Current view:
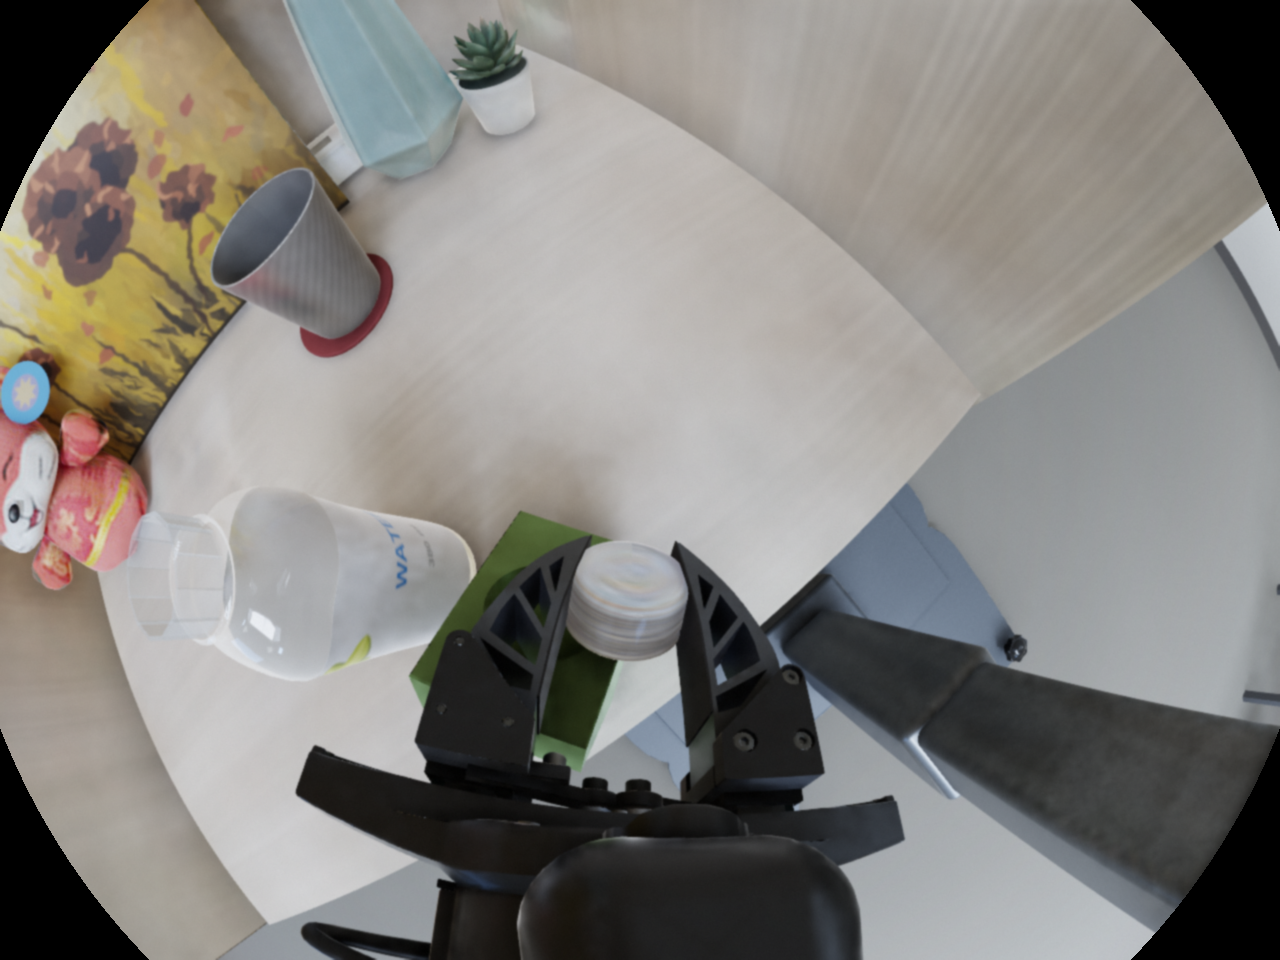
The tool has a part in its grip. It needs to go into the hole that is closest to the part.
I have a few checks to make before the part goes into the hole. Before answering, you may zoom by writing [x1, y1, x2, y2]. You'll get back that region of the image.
[330, 390, 820, 880]
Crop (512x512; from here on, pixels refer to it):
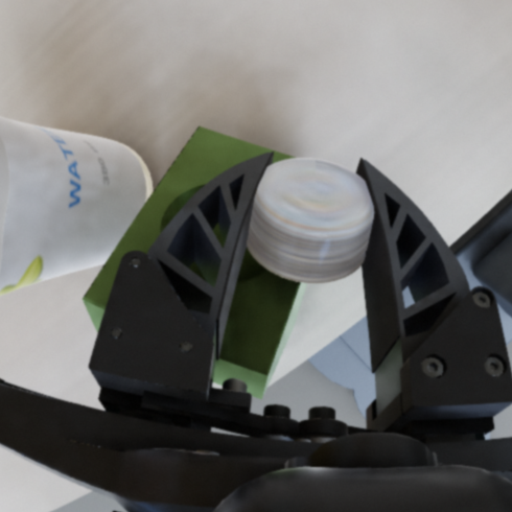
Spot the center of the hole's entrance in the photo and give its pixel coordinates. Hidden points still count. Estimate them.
(222,229)
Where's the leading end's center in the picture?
(306,239)
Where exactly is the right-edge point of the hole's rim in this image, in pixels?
(284,239)
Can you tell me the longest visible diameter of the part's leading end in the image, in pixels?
124 px
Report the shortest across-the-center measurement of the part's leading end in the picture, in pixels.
81 px
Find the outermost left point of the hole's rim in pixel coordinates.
(161,218)
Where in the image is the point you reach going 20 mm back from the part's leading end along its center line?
(315,191)
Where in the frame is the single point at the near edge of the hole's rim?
(211,282)
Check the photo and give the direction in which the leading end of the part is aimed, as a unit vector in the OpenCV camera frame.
[-0.17, 0.90, 0.41]
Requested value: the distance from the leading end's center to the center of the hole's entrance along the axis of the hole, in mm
10.9 mm
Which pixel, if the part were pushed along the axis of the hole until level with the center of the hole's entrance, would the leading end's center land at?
(301,257)
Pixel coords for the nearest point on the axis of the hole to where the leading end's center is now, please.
(223,210)
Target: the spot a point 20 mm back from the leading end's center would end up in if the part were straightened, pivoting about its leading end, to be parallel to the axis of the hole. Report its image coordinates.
(316,201)
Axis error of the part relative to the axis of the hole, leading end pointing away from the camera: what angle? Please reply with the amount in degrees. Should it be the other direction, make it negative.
-12
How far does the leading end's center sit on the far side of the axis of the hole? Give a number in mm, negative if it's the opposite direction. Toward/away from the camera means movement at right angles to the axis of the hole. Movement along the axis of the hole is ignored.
-6.9
